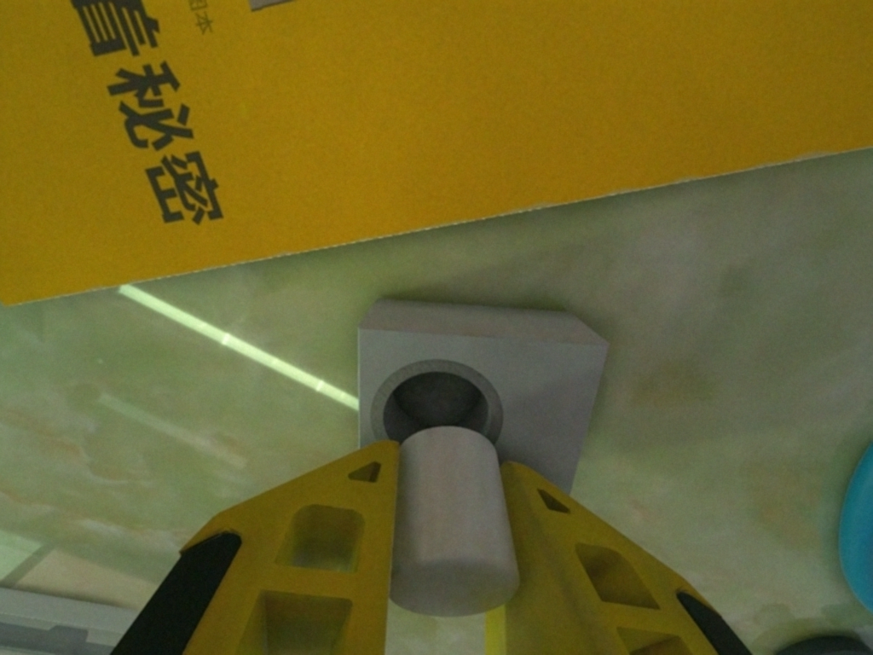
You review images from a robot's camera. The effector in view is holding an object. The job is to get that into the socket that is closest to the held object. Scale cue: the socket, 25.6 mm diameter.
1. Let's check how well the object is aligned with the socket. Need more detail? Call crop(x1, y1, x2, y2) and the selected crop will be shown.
crop(260, 325, 590, 655)
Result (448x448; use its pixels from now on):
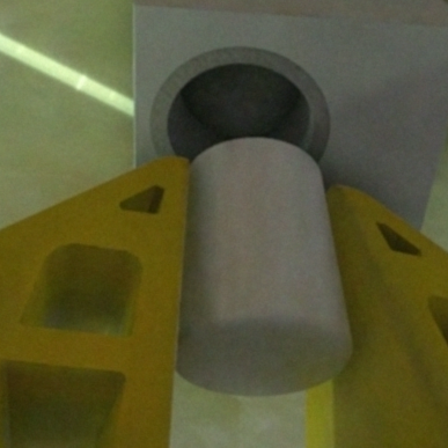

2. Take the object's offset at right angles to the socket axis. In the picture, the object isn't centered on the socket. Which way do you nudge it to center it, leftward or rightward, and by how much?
Leftward, 2.2 mm

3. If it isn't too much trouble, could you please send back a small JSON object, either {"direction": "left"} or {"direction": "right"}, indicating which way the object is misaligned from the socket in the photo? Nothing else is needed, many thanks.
{"direction": "right"}

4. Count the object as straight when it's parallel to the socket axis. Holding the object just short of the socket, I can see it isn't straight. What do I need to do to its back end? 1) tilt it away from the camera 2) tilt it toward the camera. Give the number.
2

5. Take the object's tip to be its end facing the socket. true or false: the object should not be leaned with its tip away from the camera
false

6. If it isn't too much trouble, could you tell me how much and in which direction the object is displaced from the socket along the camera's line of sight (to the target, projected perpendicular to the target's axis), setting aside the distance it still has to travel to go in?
9.4 mm away from the camera

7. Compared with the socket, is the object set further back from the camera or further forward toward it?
Further back

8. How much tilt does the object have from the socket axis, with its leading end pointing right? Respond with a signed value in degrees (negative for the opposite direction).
-0.7

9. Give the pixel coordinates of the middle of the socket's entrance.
[239, 128]

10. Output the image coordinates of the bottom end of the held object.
[252, 185]

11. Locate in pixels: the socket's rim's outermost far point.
[240, 188]

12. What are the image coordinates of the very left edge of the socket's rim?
[166, 129]

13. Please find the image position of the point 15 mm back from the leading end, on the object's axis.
[256, 273]

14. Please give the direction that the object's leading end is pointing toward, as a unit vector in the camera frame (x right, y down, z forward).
[-0.01, -0.53, 0.85]

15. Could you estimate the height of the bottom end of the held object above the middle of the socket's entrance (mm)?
3.1

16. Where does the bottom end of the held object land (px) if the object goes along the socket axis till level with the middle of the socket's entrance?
[252, 172]

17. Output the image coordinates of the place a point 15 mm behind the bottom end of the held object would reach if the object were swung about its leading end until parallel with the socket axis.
[254, 258]
